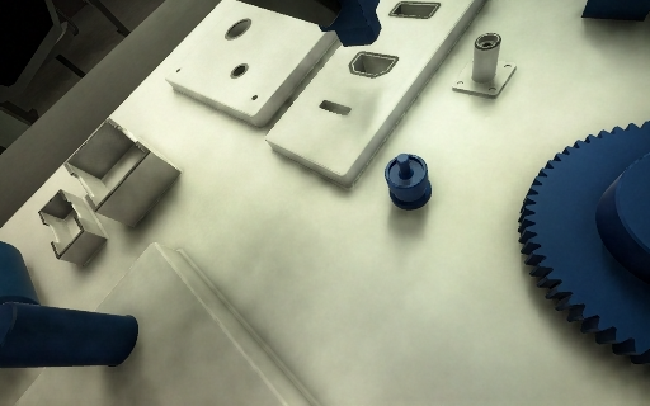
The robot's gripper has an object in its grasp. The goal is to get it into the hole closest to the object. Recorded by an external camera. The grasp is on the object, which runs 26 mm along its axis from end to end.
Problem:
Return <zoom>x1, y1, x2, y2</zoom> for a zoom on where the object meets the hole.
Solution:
<zoom>300, 0, 430, 130</zoom>
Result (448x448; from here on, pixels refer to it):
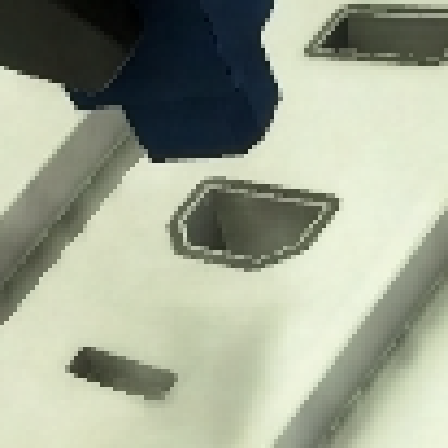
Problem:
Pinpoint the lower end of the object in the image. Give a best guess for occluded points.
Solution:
[207, 131]
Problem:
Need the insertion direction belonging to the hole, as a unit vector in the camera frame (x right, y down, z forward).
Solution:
[0.36, 0.44, 0.82]
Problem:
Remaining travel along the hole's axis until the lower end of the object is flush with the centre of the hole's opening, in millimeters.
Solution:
15.3 mm
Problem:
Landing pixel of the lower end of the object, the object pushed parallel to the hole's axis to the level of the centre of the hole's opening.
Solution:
[236, 239]
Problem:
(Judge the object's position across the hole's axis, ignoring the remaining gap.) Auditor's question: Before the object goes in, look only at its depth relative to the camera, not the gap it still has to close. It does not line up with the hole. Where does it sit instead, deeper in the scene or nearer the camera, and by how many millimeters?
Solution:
Nearer the camera, 2.5 mm
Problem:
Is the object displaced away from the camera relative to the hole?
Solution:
No
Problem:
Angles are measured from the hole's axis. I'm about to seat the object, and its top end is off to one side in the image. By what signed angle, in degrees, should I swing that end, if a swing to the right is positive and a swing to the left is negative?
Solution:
8.0°
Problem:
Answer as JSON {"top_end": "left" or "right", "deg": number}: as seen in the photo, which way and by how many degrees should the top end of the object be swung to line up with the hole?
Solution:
{"top_end": "right", "deg": 8.0}
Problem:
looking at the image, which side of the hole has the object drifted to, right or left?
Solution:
left
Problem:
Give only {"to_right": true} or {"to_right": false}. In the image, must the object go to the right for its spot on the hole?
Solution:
{"to_right": true}
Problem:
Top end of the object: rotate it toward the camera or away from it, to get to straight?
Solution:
Away
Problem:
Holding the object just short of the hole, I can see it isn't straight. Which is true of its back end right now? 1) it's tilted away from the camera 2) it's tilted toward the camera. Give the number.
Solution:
2
